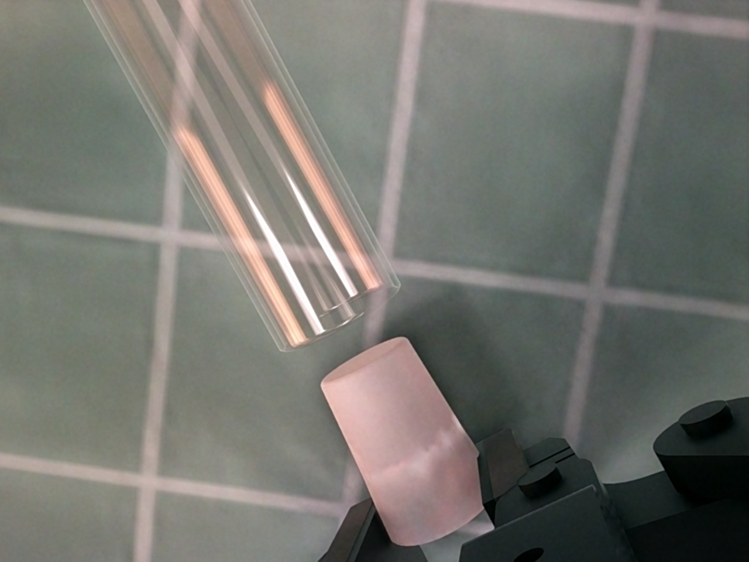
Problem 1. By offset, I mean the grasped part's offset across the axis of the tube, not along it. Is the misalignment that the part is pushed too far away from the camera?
Yes

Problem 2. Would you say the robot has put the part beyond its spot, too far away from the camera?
Yes

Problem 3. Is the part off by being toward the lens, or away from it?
Away from the lens, 10.4 mm.

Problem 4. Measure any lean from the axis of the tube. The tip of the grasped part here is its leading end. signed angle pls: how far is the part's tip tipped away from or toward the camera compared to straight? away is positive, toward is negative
+4°

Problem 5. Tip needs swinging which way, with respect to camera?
Toward the camera.

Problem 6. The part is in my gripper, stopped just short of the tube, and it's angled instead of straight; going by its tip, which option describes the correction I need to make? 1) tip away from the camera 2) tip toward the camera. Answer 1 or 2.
2
